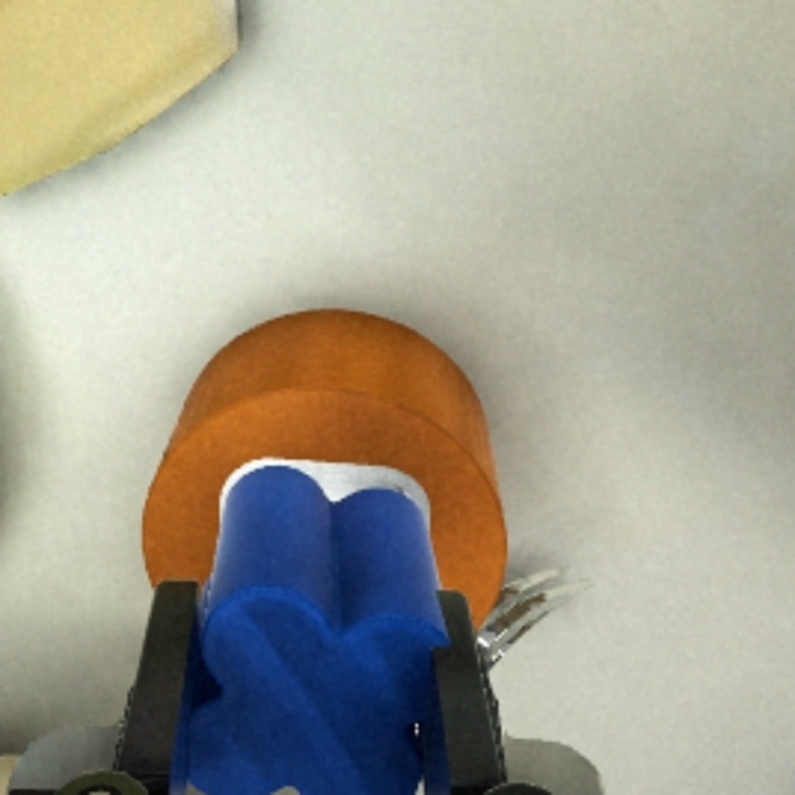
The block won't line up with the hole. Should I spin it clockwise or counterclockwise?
Spin it 11° counterclockwise.

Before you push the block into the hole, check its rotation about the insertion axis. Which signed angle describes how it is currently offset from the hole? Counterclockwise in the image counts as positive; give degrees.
-11°

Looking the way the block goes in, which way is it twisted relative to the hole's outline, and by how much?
Clockwise, 11°

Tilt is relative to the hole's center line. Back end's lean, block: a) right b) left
a

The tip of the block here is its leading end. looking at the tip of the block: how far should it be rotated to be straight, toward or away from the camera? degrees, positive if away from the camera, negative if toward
-6°

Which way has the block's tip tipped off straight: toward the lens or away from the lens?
Away from the lens, by 6°.

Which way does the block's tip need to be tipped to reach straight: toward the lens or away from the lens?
Toward the lens, by 6°.

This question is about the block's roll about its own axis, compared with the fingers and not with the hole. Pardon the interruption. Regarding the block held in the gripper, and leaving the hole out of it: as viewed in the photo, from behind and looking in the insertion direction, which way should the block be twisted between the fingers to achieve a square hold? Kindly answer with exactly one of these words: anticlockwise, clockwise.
anticlockwise

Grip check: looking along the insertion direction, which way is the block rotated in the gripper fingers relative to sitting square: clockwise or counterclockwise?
Clockwise

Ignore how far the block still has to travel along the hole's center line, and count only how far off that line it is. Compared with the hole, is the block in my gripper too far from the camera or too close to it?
It's too close to the camera.

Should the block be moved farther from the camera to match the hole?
Yes
